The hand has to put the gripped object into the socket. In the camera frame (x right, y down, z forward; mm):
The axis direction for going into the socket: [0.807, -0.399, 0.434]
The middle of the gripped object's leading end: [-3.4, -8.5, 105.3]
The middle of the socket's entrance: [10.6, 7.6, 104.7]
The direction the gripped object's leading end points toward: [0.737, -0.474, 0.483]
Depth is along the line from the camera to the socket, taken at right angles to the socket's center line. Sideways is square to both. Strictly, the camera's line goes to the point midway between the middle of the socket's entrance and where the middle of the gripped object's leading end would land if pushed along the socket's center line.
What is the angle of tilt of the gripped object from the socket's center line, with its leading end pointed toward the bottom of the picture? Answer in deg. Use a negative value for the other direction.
-6

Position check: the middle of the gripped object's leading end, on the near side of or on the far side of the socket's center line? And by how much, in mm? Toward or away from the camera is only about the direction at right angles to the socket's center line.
2.6 mm to the far side

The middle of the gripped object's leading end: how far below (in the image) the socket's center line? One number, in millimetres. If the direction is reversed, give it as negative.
-20.7

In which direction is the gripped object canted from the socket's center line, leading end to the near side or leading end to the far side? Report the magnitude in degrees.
3° to the far side
